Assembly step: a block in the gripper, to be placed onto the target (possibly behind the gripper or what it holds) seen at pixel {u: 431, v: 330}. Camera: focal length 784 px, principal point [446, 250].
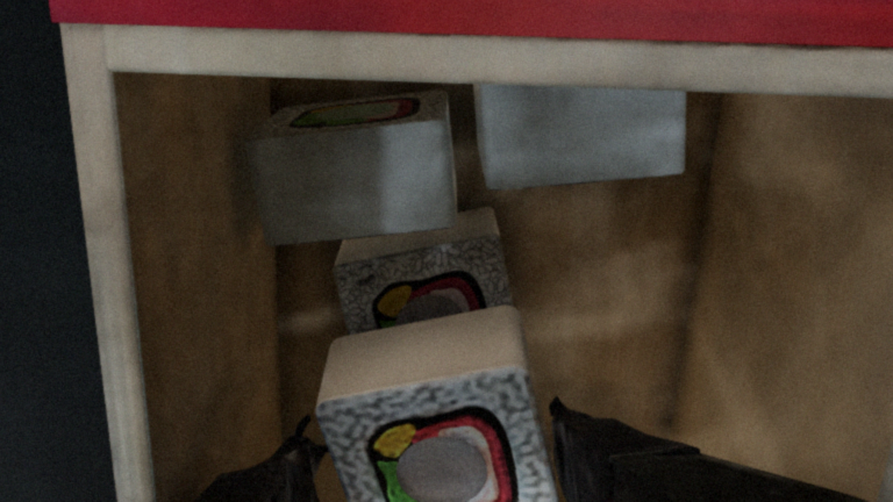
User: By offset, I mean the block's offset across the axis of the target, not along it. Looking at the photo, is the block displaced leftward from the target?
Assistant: No
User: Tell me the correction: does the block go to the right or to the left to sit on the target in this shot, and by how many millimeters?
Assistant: To the left, 2.4 millimeters
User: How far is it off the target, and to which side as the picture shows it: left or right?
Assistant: 2.4 mm to the right
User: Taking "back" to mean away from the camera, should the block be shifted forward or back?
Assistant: forward
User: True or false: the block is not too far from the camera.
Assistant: False
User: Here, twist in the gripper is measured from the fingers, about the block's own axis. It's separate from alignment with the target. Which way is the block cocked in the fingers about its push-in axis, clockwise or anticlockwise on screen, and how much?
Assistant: anticlockwise, 10°
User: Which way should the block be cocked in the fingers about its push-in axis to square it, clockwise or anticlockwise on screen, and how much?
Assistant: clockwise, 10°
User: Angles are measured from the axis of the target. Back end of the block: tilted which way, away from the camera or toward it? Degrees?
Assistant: Away from the camera, 8°
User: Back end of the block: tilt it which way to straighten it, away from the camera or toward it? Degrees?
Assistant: Toward the camera, 8°
